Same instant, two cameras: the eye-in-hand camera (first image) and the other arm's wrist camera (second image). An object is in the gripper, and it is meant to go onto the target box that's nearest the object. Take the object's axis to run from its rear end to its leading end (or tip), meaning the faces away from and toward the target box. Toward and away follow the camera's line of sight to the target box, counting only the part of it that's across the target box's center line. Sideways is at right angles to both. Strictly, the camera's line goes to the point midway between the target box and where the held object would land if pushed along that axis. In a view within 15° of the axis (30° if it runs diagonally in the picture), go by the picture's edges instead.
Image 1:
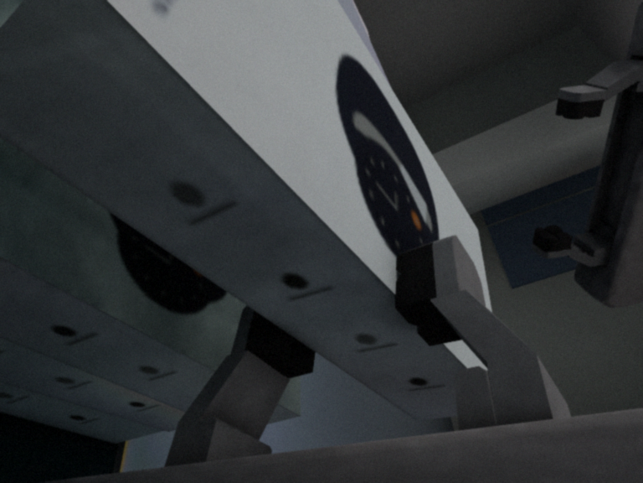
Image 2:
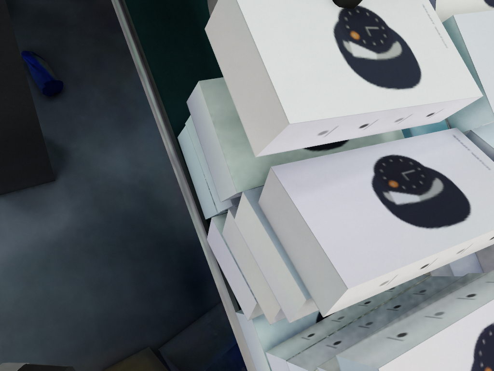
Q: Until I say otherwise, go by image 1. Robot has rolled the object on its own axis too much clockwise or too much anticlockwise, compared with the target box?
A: clockwise

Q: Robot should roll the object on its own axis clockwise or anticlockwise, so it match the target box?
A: anticlockwise

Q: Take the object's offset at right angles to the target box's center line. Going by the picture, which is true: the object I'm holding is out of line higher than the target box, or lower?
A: lower

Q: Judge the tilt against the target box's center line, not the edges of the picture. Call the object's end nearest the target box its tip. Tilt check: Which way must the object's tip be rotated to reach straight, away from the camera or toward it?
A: The tip must be rotated 10° toward the camera.
